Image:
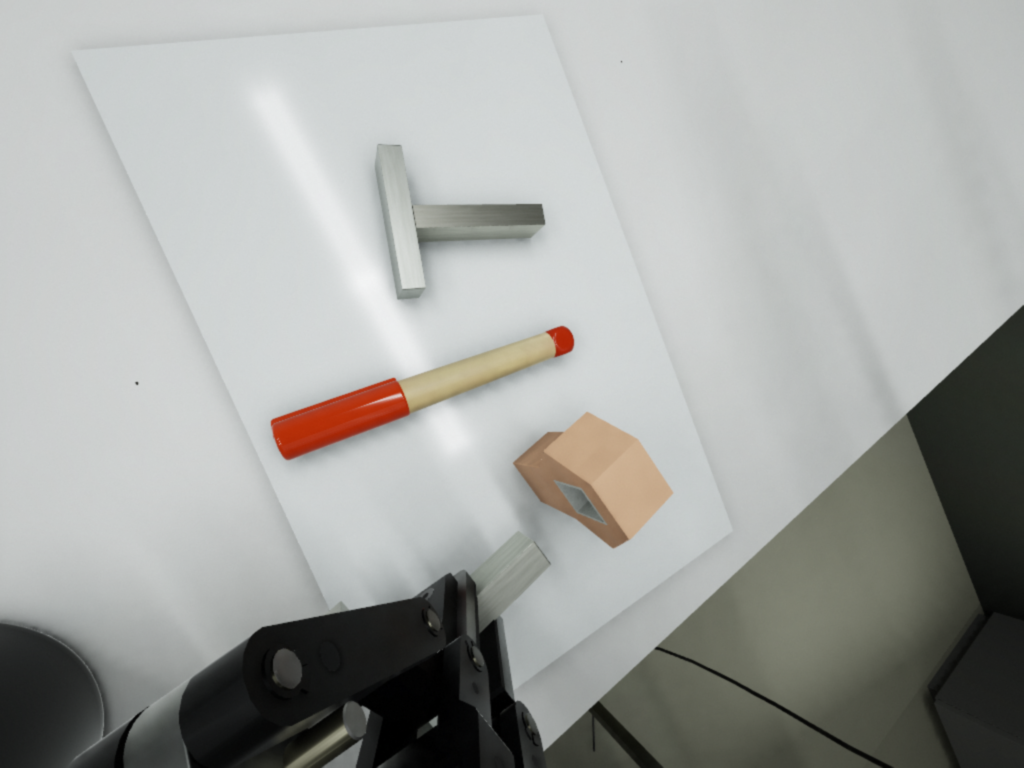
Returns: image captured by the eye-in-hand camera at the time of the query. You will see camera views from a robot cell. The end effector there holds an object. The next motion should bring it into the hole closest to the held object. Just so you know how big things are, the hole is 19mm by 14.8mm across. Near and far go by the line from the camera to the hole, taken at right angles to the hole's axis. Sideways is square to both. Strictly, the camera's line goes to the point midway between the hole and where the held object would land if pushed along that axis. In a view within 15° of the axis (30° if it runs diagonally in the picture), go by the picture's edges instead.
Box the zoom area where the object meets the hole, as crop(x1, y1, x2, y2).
crop(420, 440, 600, 620)
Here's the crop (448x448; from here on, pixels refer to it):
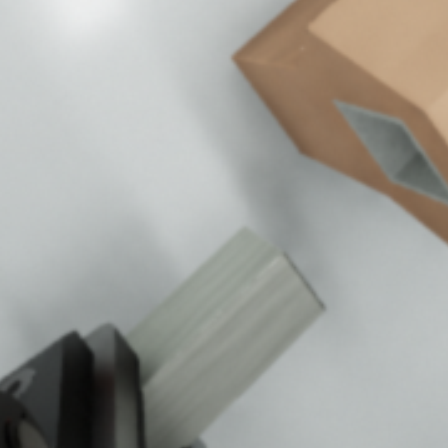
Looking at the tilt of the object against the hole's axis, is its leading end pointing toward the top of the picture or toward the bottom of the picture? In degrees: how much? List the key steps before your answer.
Leading end at [284, 265]
20 mm back along its center line: [180, 365]
If it were straight, that would be at [181, 366]
The difference has a component of 1.5 px toward the top of the picture
At about 7.47 px/mm, that's 1.5 / 7.47 = 0.2 mm
Its rear end leans asin(0.2 / 20) = 1° that way, so its leading end points toward the bottom of the picture
Answer: Down, 1°
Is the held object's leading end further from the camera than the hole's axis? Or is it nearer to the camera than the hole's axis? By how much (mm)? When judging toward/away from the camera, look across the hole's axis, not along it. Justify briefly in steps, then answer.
Leading end at [284, 265], hole at [395, 152]
Gap along the axis ≈ 22.6 mm
Pushed straight in, it lands at [391, 160]
Its miss has a component of 8.4 px further from the camera
Scale that way ≈ 1.79 px/mm
Offset = 8.4 / 1.79 = 4.7 mm
Answer: Further, 4.7 mm
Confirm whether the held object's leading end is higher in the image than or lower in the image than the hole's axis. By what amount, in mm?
Lower, 0.4 mm
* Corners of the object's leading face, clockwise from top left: [244, 224], [284, 251], [327, 309], [284, 277]
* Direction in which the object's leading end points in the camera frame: [0.75, -0.58, 0.32]
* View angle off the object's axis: 82°
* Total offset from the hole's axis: 4.7 mm
